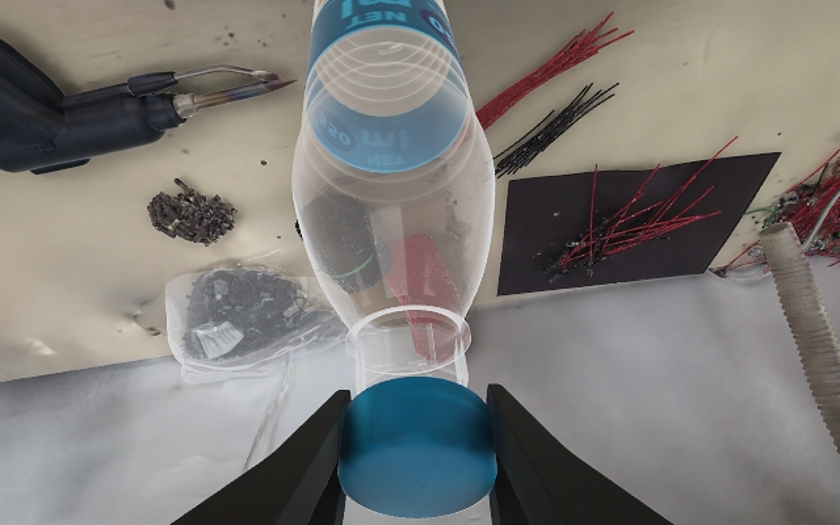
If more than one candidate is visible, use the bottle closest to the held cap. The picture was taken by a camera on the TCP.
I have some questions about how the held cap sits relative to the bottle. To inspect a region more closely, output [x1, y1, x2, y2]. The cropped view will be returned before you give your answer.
[320, 285, 560, 525]
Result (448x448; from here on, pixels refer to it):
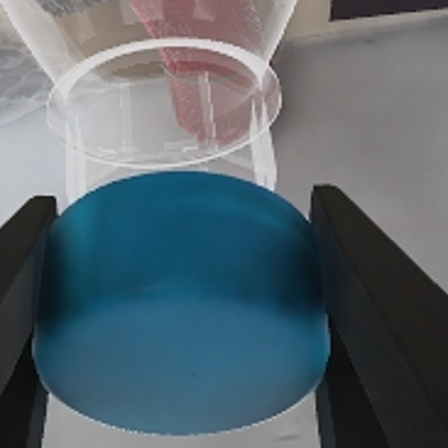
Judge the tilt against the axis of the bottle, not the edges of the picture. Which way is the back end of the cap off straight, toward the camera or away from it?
Toward the camera, by 13°.
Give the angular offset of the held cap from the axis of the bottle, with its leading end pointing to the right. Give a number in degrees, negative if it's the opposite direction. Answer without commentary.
+4
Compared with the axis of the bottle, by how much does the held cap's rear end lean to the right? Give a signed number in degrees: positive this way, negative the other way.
-4
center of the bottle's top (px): x=172, y=200
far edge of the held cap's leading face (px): x=185, y=329
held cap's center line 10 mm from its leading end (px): x=181, y=335
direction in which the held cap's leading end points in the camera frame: [-0.01, -0.61, 0.79]
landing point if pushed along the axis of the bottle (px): x=176, y=202
